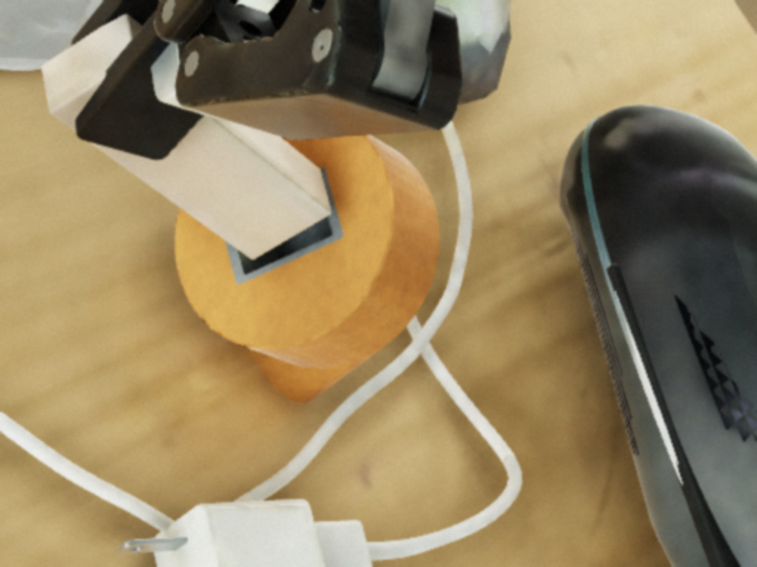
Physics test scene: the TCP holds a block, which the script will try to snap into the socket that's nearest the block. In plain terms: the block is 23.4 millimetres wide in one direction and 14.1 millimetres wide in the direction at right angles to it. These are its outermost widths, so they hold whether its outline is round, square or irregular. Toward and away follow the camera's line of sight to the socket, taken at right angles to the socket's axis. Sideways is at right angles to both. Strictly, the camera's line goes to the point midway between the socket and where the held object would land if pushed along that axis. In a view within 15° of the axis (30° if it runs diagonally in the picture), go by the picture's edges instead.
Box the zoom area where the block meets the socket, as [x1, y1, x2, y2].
[150, 120, 420, 390]
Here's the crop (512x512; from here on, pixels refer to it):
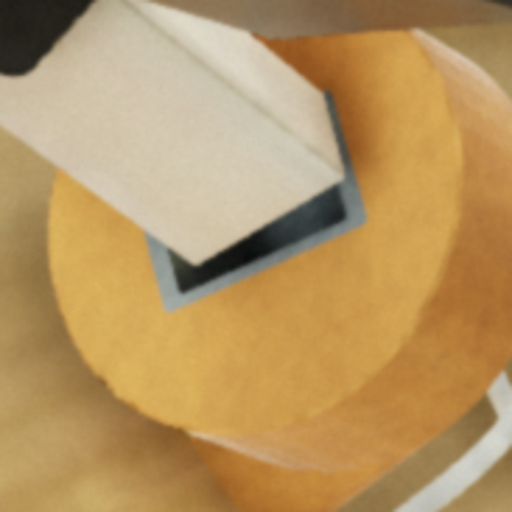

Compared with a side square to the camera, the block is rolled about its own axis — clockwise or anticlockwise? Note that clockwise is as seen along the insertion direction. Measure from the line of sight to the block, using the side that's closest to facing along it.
clockwise

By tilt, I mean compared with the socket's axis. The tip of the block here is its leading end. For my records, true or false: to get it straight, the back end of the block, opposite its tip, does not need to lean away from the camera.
True

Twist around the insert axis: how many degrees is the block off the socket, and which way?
5°, counterclockwise

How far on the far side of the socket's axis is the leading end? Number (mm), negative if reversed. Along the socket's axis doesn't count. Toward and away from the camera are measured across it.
-4

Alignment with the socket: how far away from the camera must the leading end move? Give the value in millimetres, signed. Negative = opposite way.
+4

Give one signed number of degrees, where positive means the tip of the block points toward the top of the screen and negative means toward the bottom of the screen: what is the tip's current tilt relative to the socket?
-8

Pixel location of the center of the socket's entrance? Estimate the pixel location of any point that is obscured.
[247, 201]

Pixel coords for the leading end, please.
[260, 180]

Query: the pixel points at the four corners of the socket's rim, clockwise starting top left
[150, 185], [316, 107], [347, 218], [179, 295]

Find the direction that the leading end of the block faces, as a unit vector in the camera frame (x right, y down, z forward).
[0.53, 0.41, 0.75]

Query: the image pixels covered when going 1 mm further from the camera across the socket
6.7

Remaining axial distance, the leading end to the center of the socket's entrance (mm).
6 mm

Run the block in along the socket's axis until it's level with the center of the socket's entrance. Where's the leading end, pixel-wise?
[281, 191]

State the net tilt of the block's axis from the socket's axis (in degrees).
14
